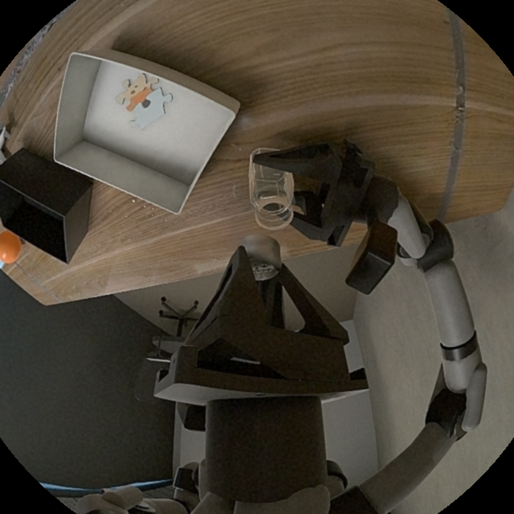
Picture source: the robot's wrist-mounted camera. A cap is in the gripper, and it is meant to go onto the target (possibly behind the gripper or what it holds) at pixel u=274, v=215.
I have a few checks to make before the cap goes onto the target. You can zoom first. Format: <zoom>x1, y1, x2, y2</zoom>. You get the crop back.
<zoom>210, 180, 310, 280</zoom>
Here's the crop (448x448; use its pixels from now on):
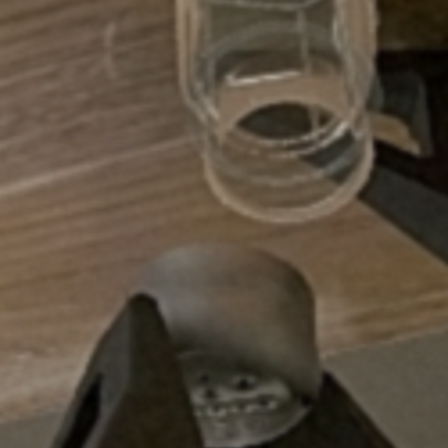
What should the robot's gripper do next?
Swing the cap's back end 3 deg to the right and 3 deg nearer to the camera, pivoting on its leading end. Shift the cap 14 mm to the right and 18 mm nearer to the camera. Then push it straight on.
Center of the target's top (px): (288, 159)
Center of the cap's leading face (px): (220, 308)
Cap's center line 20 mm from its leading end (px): (216, 401)
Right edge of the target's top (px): (374, 155)
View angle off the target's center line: 38 deg
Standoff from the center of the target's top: 18 mm
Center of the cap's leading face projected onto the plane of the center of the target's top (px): (219, 238)
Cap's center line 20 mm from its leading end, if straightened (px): (222, 398)
